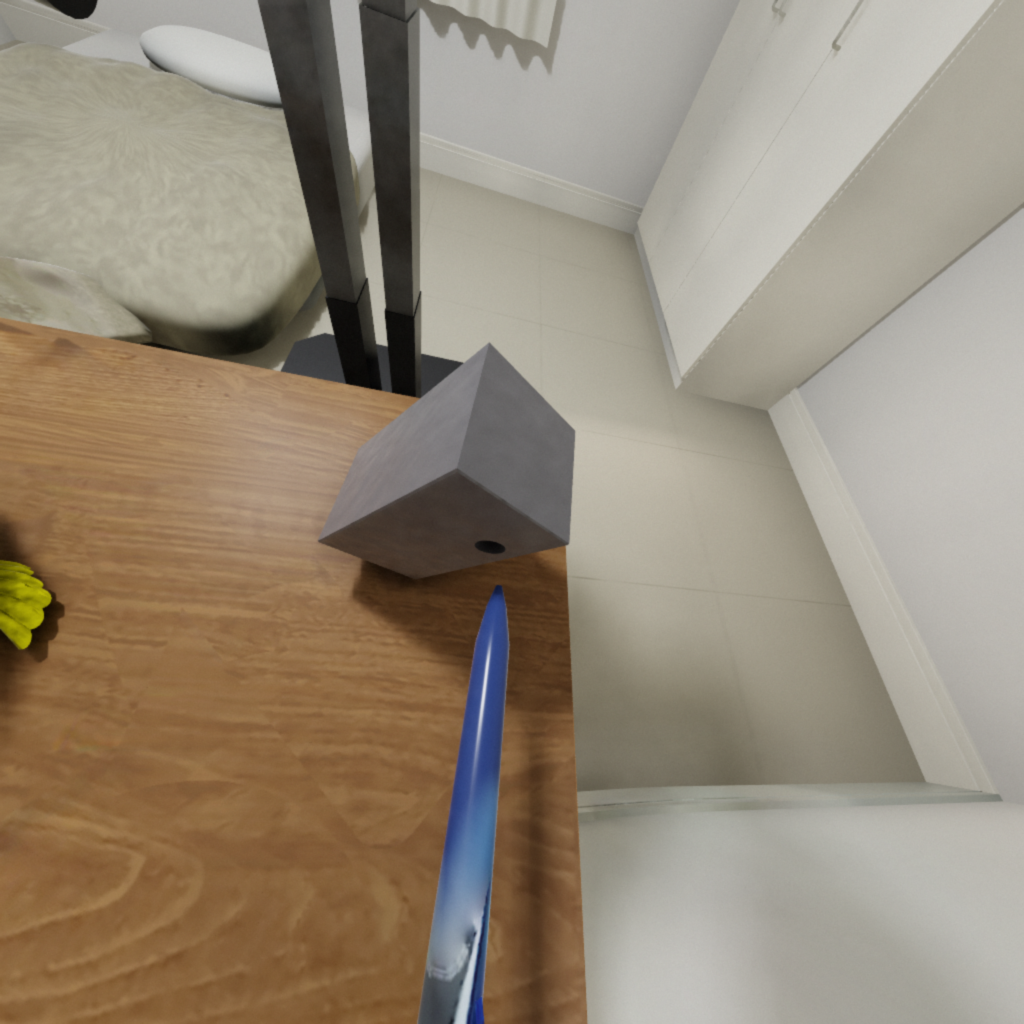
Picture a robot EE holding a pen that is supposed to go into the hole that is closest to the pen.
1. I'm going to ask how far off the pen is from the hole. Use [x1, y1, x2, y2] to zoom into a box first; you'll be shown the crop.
[400, 480, 600, 680]
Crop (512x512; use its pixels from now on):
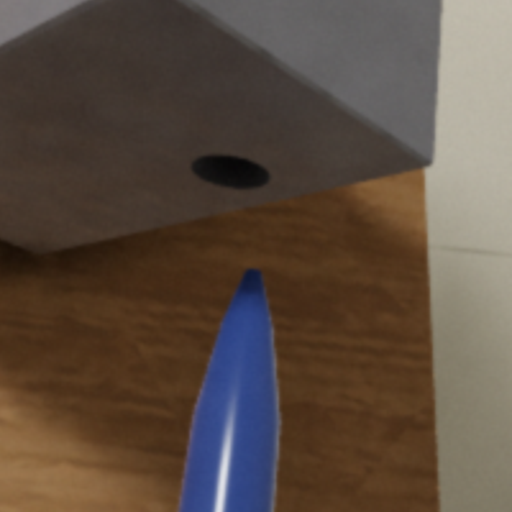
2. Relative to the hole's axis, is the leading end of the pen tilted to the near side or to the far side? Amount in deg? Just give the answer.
Far side, 11 degrees
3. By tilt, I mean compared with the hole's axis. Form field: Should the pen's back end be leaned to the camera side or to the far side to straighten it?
The back end should be leaned 11° to the far side.
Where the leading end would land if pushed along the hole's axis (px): (268, 170)
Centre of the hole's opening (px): (230, 172)
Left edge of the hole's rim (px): (190, 166)
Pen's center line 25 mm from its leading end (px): (232, 453)
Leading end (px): (253, 273)
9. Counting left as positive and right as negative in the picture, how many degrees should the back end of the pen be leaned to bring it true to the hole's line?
2°
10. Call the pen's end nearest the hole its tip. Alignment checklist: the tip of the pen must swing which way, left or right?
right
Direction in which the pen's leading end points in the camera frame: [0.08, -0.76, 0.65]
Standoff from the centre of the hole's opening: 16.0 mm
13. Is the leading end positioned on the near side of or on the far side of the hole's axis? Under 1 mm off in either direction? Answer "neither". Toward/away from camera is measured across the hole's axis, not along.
Near side
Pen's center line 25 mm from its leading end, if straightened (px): (224, 461)
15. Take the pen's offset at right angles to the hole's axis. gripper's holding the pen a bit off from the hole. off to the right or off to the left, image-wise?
to the right
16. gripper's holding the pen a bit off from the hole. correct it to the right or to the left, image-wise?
to the left
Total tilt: 11 degrees
